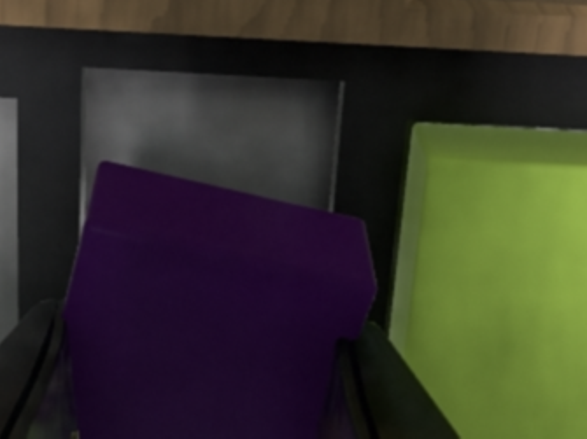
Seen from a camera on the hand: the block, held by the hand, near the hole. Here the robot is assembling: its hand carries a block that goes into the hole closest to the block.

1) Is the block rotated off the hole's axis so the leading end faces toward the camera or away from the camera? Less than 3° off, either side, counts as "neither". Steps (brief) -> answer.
If it were straight, the block would be seen about 31° from end-on
It's seen about 39° from end-on
Its back end leans 39 - 31 = 8° away from the camera, so its leading end points toward the camera
Answer: toward

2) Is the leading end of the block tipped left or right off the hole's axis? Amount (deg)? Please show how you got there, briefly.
Leading end at (201, 292)
10 mm back along its center line: (197, 361)
If it were straight, that would be at (197, 348)
The difference has a component of 1.5 px right
At about 10.52 px/mm, that's 1.5 / 10.52 = 0.1 mm
Its back end leans asin(0.1 / 10) = 1° that way, so its leading end points left
Answer: 1° left

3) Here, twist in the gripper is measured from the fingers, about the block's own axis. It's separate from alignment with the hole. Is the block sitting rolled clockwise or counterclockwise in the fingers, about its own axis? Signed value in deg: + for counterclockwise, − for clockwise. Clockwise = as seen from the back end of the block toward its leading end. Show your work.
Across its leading end, its midline runs from (73, 264) to (326, 320)
Square in the fingers, that would run from (71, 285) to (331, 299)
So it's rolled about 12° clockwise
Answer: -12

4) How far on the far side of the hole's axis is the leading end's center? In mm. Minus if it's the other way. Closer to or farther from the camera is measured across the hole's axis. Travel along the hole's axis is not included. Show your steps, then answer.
Leading end at (201, 292), hole at (206, 194)
Gap along the axis ≈ 13.9 mm
Pushed straight in, it lands at (205, 229)
Its miss has a component of 35.5 px away from the camera
Scale that way ≈ 7.76 px/mm
Offset = 35.5 / 7.76 = 4.6 mm
Answer: 4.6

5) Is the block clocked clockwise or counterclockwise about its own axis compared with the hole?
clockwise

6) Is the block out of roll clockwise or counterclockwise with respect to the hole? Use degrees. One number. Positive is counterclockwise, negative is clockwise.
-12

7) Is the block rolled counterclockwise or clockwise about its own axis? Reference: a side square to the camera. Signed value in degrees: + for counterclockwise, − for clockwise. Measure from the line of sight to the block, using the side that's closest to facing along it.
-12

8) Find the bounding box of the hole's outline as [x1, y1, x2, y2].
[77, 66, 345, 314]

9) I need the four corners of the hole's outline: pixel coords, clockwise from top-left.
(80, 66), (345, 80), (325, 314), (77, 299)

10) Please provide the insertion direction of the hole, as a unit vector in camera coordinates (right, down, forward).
[0.04, -0.27, 0.96]

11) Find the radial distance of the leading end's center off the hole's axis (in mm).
4.6
